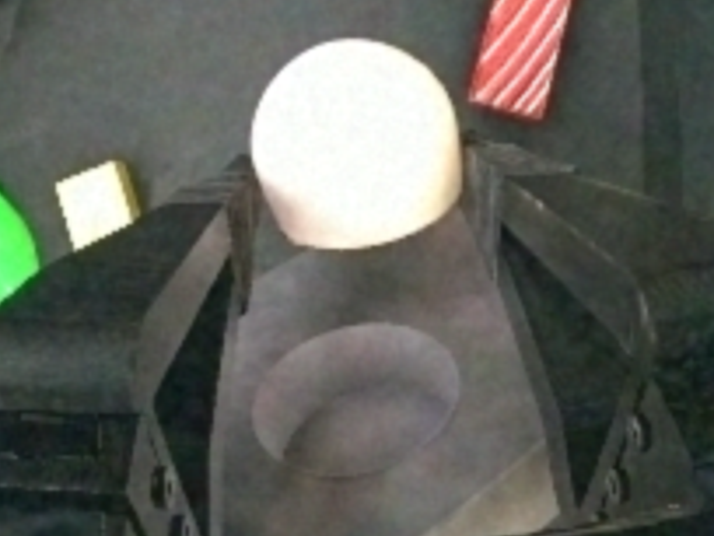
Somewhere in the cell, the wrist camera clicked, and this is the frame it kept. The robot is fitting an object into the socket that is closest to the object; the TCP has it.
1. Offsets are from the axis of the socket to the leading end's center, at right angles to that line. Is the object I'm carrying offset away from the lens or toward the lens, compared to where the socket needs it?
It's offset away from the lens.
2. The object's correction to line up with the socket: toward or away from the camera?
Toward
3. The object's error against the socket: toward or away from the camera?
Away
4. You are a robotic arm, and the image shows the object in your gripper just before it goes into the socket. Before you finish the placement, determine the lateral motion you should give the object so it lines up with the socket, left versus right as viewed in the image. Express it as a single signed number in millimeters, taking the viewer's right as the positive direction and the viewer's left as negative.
-12.7 mm
